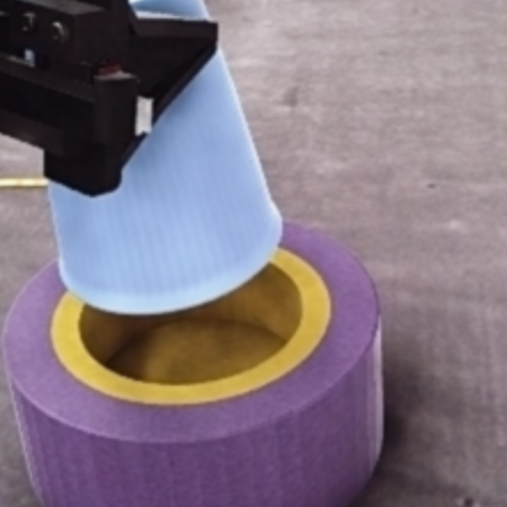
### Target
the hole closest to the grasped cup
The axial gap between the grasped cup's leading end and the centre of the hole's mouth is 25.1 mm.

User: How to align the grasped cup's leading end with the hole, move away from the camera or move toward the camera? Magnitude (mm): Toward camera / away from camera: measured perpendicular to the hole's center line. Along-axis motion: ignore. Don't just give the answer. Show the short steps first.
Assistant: Lower end at (170, 243), hole at (191, 311)
Gap along the axis ≈ 25.1 mm
Pushed straight in, it lands at (177, 298)
Its miss has a component of 14.9 px away from the camera
Scale that way ≈ 1.56 px/mm
Offset = 14.9 / 1.56 = 9.6 mm
Final answer: toward, 9.6 mm
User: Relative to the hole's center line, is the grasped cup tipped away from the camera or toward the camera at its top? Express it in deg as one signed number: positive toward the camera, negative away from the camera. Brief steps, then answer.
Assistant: If it were straight, the grasped cup would be seen about 57° from end-on
It's seen about 56° from end-on
Its top leans 57 - 56 = 1° toward the camera, so its lower end points away from the camera
Final answer: 1
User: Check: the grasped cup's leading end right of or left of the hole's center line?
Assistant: left
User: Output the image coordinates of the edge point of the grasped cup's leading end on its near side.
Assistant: (179, 311)
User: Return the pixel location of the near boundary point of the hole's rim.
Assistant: (200, 383)
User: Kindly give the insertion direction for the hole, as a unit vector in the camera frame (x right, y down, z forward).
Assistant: [0.06, 0.84, 0.54]
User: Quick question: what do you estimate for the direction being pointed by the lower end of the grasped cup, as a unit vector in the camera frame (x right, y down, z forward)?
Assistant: [0.16, 0.82, 0.55]
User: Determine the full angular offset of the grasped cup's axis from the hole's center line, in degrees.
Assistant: 6 degrees
